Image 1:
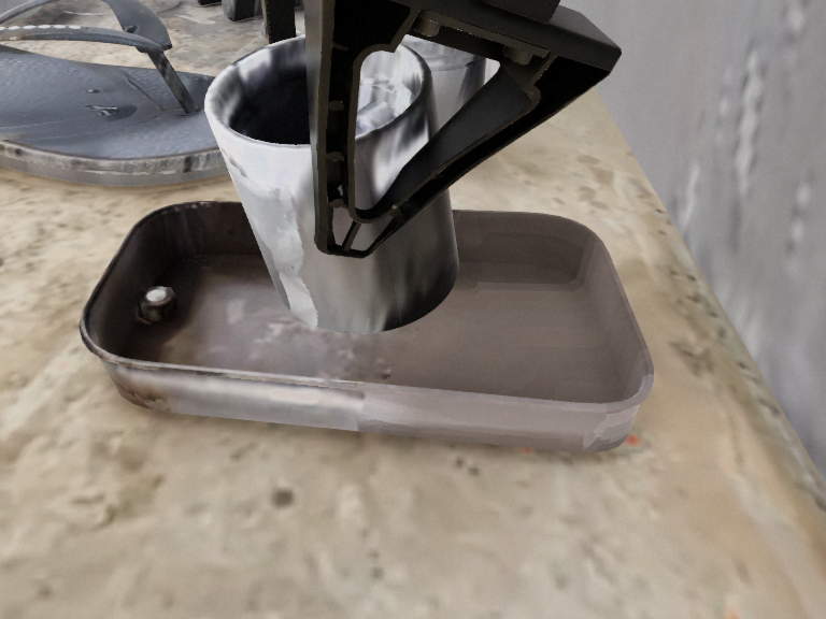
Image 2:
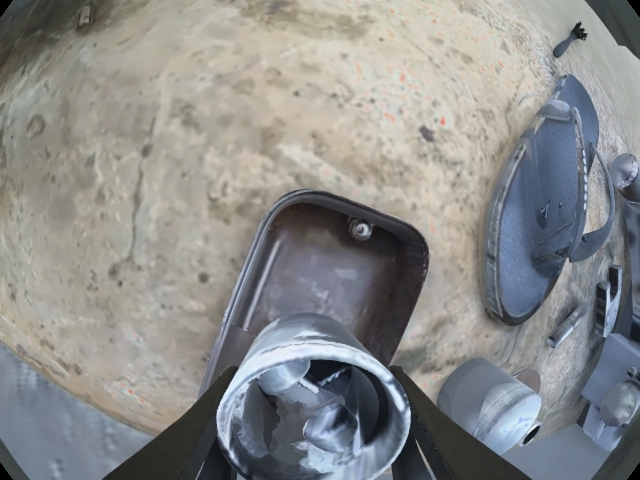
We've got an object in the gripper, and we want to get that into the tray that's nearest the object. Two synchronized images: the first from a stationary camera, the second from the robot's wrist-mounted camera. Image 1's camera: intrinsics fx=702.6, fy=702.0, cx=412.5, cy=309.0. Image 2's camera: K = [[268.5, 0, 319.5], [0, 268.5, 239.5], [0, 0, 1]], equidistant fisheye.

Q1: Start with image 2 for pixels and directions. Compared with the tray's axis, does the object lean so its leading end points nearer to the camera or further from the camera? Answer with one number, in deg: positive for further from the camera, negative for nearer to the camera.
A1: 11

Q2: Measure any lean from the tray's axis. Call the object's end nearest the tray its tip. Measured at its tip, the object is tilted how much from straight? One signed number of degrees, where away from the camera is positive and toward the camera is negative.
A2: +11°

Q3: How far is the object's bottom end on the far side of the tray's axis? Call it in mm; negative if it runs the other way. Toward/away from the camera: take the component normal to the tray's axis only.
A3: -0.2

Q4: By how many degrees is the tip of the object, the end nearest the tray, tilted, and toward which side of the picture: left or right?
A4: 5° to the right

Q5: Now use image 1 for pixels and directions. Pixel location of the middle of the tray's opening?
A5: [366, 285]

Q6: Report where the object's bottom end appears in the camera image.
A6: [366, 268]

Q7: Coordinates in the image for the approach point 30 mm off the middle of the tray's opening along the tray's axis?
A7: [366, 203]

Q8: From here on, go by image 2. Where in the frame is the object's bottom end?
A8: [303, 367]

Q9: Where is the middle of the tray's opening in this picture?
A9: [302, 360]

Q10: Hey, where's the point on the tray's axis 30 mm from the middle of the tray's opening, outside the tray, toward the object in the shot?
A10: [307, 396]

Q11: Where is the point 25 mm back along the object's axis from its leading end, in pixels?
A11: [300, 389]

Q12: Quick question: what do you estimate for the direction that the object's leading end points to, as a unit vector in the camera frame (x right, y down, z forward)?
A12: [-0.02, 0.08, 1.00]

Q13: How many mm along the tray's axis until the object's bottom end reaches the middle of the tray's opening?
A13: 6.7 mm

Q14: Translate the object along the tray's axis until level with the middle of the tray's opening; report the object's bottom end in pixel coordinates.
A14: [302, 360]

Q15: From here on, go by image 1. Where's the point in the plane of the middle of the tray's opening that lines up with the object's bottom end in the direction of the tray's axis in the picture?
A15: [366, 285]
